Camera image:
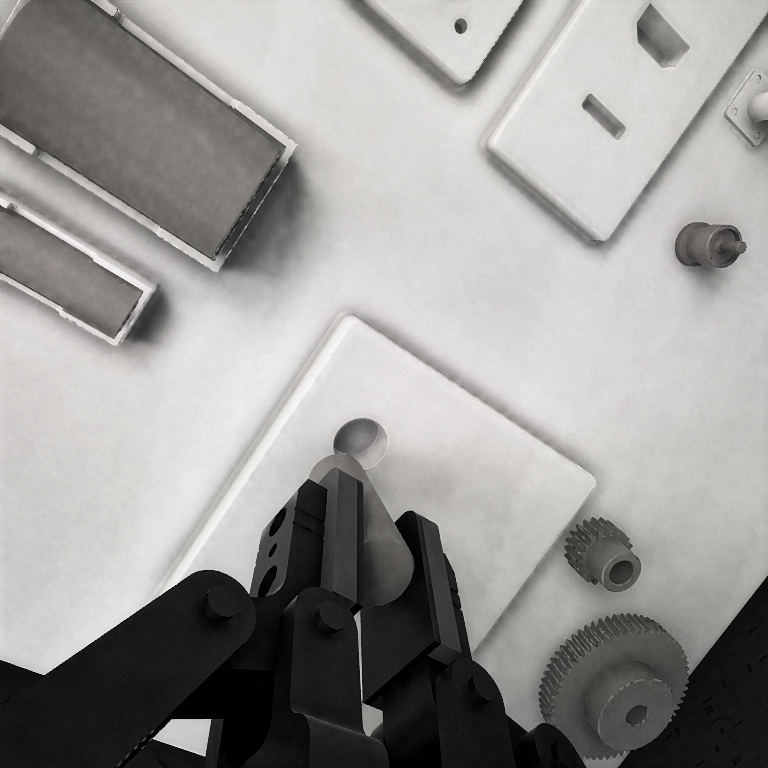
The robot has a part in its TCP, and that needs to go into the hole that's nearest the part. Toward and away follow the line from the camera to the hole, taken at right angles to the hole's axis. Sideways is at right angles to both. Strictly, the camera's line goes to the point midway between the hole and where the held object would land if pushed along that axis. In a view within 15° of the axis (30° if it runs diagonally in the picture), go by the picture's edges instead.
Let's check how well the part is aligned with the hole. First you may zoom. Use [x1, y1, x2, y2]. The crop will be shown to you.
[180, 410, 450, 680]
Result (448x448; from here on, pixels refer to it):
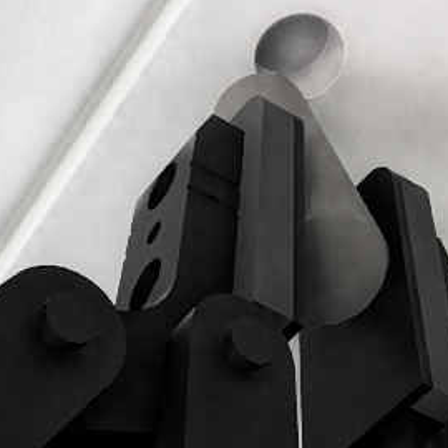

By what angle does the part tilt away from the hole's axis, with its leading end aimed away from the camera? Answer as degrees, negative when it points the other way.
1

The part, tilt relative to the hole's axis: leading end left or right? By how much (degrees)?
1 deg left

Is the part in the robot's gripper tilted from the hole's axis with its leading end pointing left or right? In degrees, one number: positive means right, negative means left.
-1
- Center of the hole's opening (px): [300, 57]
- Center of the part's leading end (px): [260, 117]
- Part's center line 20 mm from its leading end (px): [282, 168]
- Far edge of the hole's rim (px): [317, 95]
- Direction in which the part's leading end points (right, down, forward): [-0.24, -0.23, 0.94]
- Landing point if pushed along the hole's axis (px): [245, 79]
